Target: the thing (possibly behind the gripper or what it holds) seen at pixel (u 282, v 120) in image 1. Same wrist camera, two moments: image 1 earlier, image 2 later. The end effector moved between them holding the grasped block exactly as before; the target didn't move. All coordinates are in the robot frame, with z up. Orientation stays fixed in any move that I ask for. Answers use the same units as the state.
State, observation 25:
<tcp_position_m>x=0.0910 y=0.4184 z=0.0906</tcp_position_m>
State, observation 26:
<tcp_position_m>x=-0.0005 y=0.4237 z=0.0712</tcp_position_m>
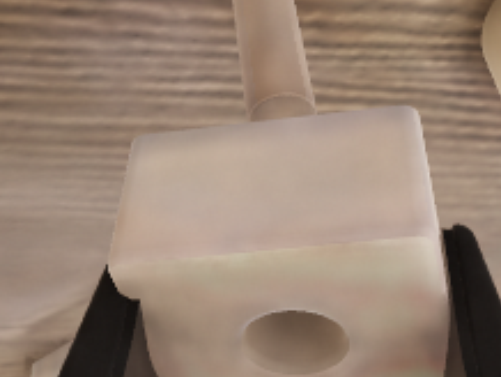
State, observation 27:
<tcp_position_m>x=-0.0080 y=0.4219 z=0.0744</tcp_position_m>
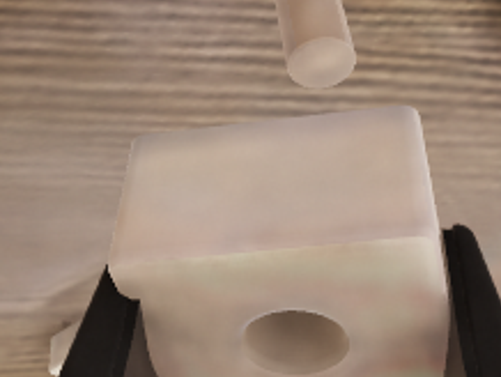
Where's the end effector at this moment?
x=-0.0080 y=0.4219 z=0.0744
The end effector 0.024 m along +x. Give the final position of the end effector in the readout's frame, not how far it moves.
x=0.0160 y=0.4219 z=0.0744
